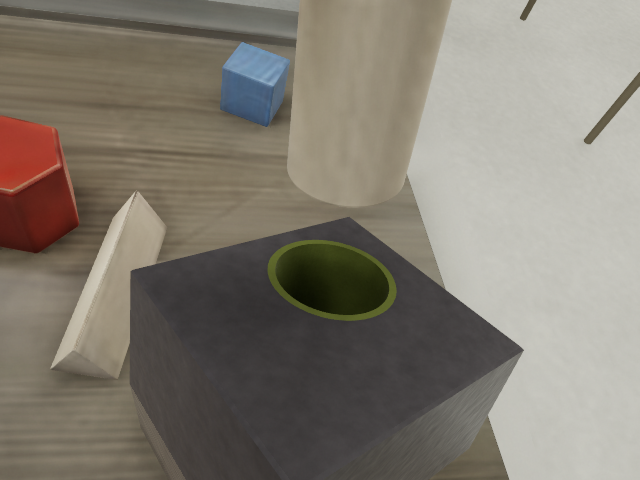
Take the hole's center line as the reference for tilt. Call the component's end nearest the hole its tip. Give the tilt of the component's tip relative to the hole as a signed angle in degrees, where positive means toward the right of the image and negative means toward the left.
+4°
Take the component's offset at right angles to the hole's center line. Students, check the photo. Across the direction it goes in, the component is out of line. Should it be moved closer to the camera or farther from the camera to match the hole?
Farther
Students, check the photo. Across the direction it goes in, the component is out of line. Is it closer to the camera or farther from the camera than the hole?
Closer
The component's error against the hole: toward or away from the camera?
Toward
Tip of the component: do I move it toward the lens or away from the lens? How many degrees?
Toward the lens, 11°
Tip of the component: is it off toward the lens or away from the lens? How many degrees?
Away from the lens, 11°
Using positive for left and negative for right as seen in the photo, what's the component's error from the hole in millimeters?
+3.6 mm
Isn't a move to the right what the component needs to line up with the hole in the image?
Yes
